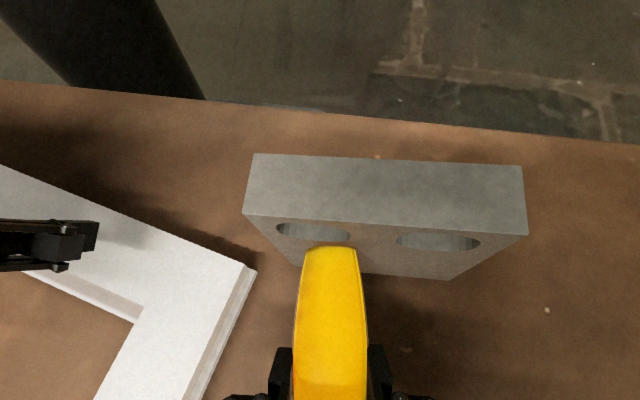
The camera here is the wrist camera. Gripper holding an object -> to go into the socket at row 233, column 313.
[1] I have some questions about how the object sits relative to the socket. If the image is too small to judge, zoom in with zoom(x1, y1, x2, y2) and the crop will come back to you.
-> zoom(220, 130, 490, 400)
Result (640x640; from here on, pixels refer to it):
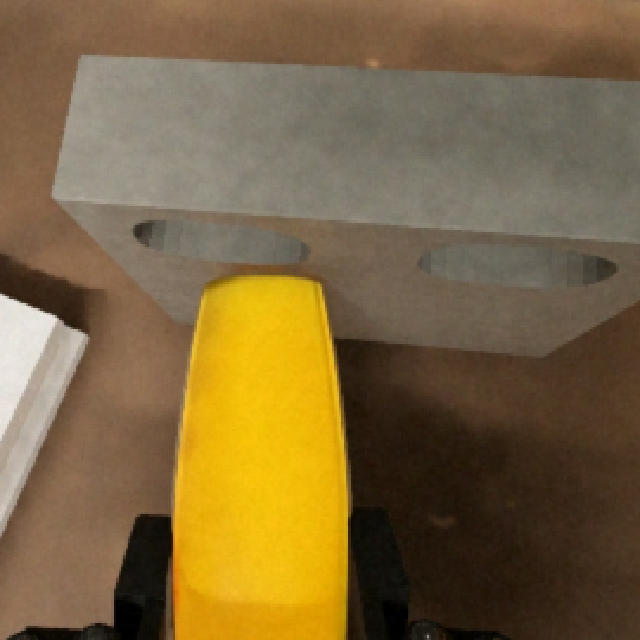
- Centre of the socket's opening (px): (221, 244)
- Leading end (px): (262, 278)
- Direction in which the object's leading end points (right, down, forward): [0.02, -0.89, 0.46]
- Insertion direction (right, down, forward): [0.11, -0.93, 0.35]
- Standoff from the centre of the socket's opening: 1 mm
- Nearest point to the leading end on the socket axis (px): (220, 249)
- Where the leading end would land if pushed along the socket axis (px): (263, 273)
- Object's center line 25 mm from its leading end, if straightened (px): (249, 404)
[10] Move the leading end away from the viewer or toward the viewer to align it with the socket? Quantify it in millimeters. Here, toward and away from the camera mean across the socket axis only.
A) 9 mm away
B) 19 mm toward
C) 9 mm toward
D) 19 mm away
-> B
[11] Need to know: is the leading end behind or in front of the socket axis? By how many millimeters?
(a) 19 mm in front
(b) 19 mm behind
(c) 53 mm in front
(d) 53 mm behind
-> b
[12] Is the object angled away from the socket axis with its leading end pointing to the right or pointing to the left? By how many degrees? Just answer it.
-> 5 degrees left
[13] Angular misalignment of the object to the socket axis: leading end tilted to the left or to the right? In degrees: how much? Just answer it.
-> 5 degrees left
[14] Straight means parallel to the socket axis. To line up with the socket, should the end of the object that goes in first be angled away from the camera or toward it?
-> toward
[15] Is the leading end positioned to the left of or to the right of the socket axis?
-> Right
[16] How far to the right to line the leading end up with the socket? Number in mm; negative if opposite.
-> -9
